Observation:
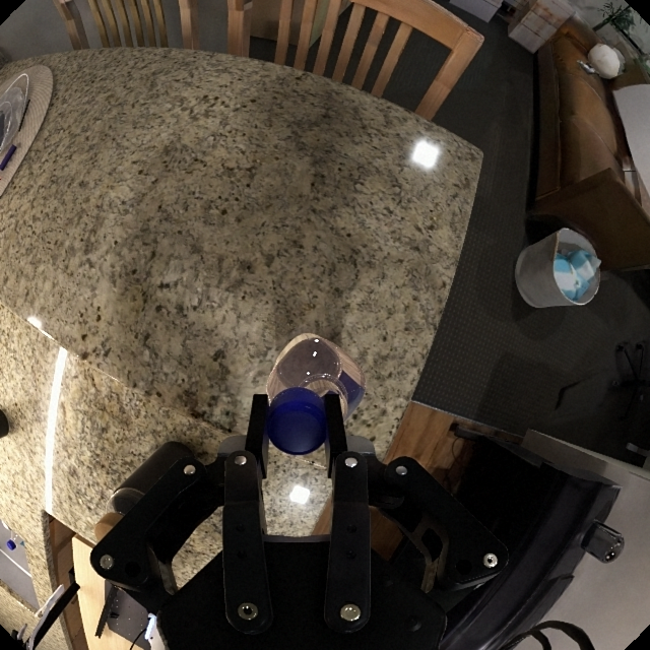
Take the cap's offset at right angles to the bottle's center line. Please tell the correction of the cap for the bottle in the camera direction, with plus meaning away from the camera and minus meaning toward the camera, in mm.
+3.0 mm

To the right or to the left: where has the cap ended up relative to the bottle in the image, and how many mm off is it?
To the left, 14.6 mm

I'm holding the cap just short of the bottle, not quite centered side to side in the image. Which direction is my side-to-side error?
Leftward.

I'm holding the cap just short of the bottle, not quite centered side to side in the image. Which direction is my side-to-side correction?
Rightward.

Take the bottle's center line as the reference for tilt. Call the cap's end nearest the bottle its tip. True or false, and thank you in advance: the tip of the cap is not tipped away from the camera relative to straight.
True

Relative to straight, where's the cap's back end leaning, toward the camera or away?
It's leaning away from the camera.

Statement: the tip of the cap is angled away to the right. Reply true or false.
true
